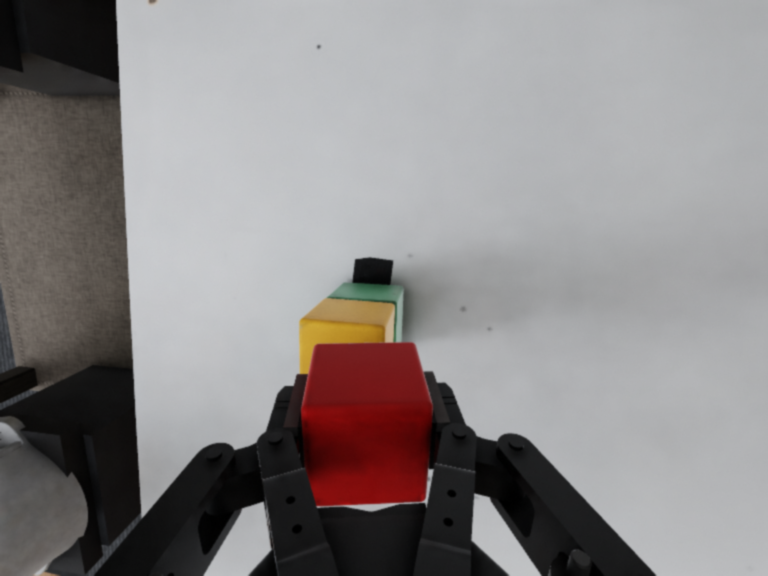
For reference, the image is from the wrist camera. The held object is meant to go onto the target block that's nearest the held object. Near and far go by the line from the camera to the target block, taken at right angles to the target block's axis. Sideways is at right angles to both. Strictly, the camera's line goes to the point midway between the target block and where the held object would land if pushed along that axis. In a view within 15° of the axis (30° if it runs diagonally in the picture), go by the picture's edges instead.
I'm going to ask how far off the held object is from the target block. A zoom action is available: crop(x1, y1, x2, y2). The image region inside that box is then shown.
crop(240, 250, 500, 510)
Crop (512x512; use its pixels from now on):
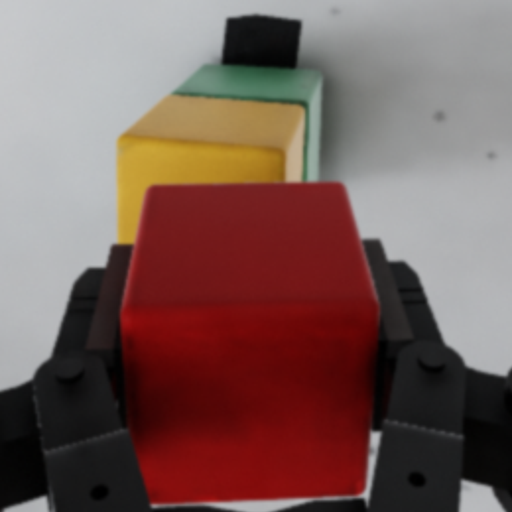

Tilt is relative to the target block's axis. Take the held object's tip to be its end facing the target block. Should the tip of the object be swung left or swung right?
It should be swung right.

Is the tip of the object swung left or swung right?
It's swung left.

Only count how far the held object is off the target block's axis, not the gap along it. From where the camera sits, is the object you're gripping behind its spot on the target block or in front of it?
In front

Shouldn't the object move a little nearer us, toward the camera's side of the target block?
No

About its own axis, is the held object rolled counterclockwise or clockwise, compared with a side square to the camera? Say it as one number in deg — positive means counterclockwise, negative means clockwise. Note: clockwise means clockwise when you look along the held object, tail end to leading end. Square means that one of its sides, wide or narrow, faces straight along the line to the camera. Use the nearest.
-2

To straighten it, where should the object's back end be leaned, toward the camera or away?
It should be leaned toward the camera.

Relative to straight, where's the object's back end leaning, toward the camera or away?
It's leaning away from the camera.
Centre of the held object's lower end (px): x=246, y=265
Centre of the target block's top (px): x=197, y=225
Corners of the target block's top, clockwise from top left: x=114, y=137, x=284, y=151, x=277, y=311, x=116, y=293
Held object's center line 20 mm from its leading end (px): x=248, y=319
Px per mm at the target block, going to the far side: 3.3
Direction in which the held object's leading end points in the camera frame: [-0.06, -0.36, 0.93]
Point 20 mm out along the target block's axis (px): x=177, y=258
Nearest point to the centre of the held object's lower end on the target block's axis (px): x=174, y=263
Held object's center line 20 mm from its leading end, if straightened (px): x=229, y=307
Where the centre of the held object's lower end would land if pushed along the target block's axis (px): x=262, y=226
